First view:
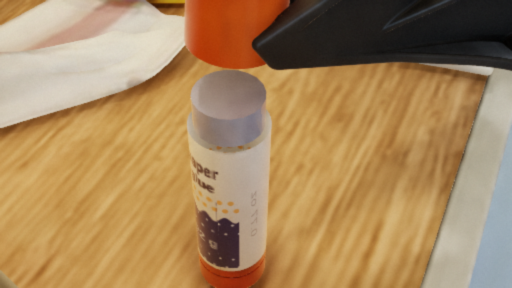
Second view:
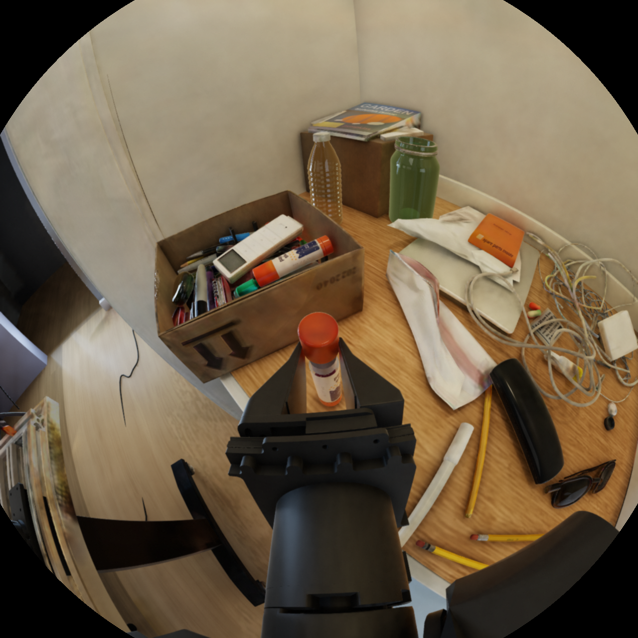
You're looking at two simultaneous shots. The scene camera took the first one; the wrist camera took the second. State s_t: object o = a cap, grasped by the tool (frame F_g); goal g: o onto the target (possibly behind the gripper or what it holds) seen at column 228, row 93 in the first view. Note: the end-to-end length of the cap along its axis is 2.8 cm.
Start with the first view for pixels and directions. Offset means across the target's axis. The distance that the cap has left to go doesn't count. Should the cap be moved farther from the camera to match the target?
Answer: No

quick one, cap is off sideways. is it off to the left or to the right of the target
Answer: to the right

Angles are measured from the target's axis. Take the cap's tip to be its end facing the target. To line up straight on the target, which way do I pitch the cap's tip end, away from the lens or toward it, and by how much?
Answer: Away from the lens, 3°

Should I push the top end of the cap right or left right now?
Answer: Left

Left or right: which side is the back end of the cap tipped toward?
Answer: Right
